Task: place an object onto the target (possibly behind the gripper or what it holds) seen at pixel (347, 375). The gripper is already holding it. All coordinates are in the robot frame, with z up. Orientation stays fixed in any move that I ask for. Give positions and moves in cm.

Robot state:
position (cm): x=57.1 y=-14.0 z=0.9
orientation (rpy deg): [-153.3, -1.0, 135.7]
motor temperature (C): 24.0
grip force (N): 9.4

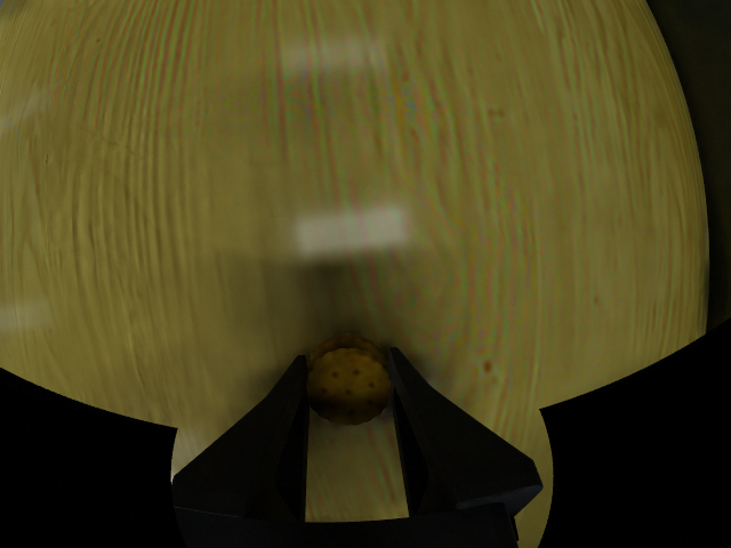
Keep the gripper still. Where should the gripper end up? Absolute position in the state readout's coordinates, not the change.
x=57.1 y=-14.0 z=0.9
